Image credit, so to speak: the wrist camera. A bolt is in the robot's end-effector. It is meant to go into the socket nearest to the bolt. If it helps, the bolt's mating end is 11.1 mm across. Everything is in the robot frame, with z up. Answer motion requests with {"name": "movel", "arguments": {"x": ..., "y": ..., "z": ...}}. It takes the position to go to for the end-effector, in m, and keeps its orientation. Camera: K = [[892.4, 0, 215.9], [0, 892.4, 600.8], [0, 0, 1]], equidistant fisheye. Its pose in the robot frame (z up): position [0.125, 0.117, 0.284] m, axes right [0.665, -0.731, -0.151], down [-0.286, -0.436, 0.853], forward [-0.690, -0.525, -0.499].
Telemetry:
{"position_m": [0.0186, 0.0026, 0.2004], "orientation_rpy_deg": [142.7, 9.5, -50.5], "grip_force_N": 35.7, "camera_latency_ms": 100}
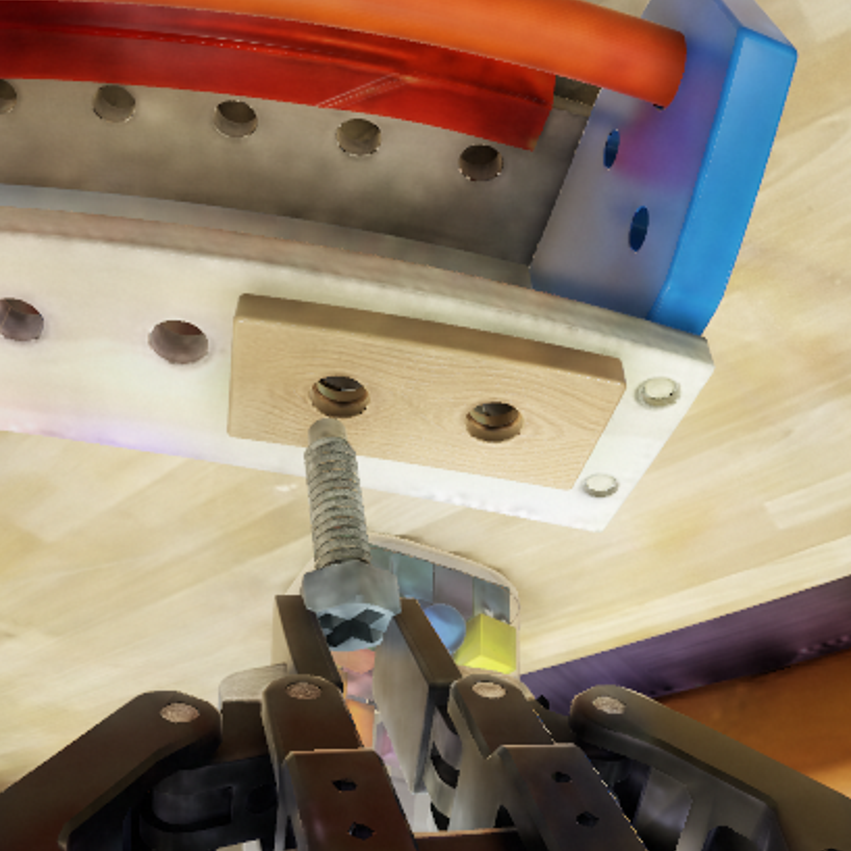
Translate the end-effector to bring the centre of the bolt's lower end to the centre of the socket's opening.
{"name": "movel", "arguments": {"x": 0.0206, "y": 0.0016, "z": 0.1910}}
